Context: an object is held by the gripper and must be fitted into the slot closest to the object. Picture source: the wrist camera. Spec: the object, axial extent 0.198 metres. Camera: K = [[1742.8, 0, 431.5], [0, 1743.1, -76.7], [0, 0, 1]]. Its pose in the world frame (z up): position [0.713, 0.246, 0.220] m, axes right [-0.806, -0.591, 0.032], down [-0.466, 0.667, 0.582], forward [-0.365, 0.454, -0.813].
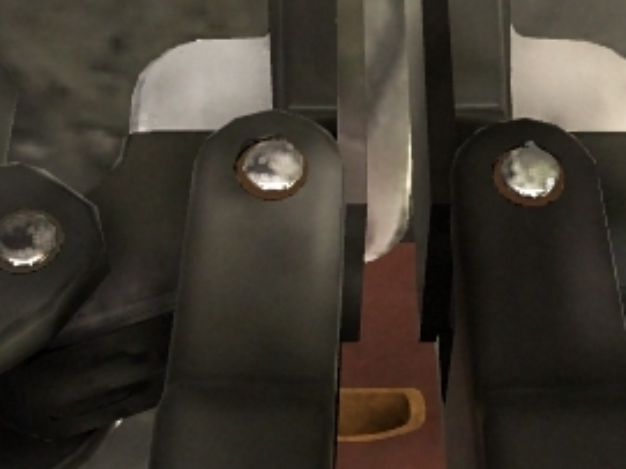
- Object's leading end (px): (359, 256)
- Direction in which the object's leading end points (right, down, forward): [-0.06, 0.67, 0.74]
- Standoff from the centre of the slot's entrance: 29.7 mm

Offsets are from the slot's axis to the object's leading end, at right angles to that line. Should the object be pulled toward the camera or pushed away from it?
pulled

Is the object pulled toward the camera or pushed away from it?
pushed

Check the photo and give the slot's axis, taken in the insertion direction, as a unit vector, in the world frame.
[-0.54, 0.84, 0.00]

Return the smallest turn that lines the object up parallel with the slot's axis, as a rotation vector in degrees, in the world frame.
[10, 7, 0]

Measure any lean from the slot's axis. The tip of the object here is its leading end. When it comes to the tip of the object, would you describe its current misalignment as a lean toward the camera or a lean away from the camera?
Away

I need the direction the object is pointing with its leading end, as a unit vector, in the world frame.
[-0.53, 0.82, -0.21]

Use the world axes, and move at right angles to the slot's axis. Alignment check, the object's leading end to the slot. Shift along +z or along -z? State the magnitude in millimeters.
+z, 1.6 mm
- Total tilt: 12°
